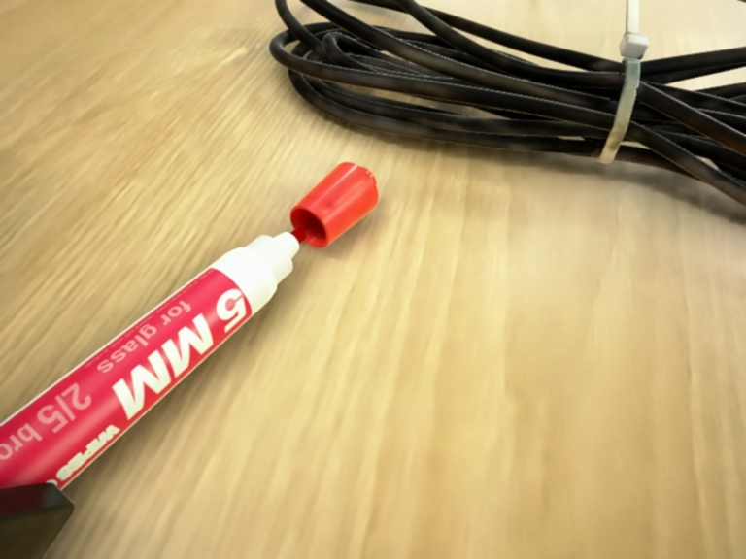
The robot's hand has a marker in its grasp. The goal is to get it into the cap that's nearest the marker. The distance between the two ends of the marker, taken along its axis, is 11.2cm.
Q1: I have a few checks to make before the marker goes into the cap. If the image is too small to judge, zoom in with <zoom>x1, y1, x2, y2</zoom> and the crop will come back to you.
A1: <zoom>220, 150, 360, 290</zoom>
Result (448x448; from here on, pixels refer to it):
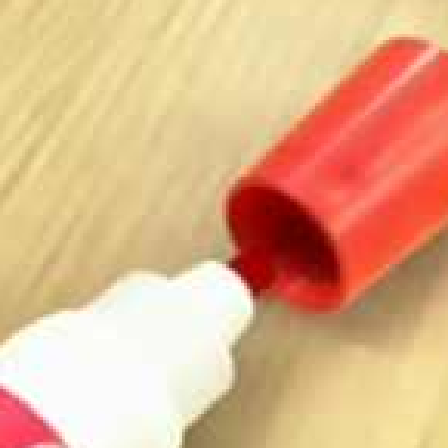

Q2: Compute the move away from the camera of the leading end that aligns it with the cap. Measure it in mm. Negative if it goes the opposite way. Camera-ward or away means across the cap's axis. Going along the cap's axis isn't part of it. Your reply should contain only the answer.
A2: 2.0

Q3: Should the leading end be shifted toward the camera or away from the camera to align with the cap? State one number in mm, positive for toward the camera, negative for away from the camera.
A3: -2.0
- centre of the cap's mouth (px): (283, 247)
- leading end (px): (267, 246)
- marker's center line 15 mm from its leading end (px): (154, 340)
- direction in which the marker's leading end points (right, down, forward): [0.57, -0.59, 0.57]
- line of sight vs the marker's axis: 57°
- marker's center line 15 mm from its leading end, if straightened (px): (153, 342)
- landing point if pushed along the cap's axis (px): (285, 231)
